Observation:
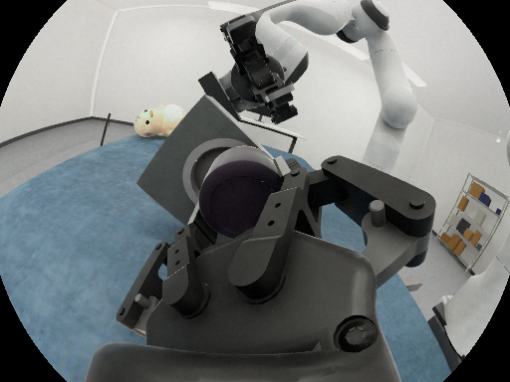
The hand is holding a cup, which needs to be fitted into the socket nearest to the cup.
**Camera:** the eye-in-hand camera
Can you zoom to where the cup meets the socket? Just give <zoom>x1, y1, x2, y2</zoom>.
<zoom>150, 90, 320, 260</zoom>
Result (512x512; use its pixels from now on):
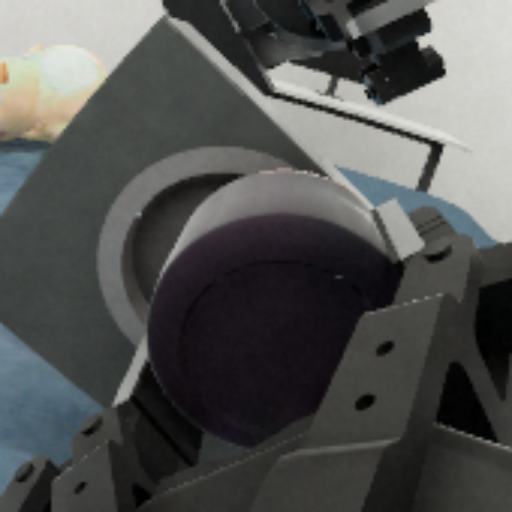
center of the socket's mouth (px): (223, 275)
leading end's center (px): (285, 274)
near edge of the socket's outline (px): (241, 173)
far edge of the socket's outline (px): (208, 363)
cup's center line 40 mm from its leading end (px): (282, 348)
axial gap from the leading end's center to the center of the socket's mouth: 9.4 mm
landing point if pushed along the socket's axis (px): (286, 262)
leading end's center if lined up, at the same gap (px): (218, 288)
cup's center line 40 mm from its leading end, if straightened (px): (281, 347)

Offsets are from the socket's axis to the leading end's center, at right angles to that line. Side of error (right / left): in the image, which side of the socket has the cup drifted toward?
Right

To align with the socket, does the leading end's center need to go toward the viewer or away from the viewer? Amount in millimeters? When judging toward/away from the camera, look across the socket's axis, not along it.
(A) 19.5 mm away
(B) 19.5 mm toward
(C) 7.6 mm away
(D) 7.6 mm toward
C

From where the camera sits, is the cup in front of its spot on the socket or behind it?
in front
